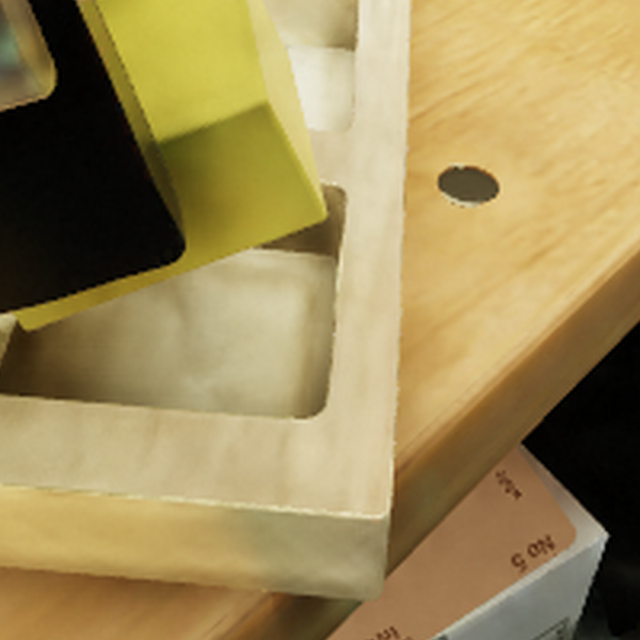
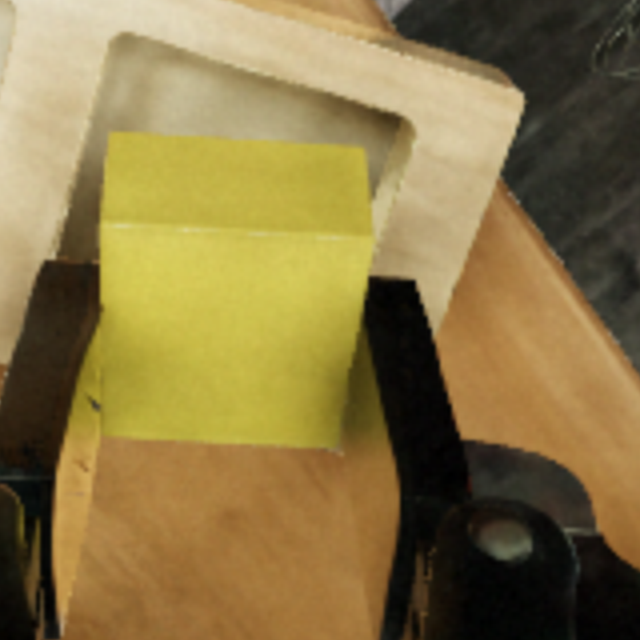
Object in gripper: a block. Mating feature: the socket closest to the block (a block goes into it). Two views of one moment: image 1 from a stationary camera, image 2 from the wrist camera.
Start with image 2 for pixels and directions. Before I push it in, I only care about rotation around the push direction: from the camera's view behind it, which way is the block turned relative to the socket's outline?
Counterclockwise
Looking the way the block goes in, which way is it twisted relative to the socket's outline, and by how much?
Counterclockwise, 13°
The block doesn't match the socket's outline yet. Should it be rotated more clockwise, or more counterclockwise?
It should be rotated more clockwise.
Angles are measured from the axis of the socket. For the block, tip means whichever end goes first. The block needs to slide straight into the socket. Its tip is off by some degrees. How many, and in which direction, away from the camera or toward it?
23 degrees, toward the camera.
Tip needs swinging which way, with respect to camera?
Away from the camera.
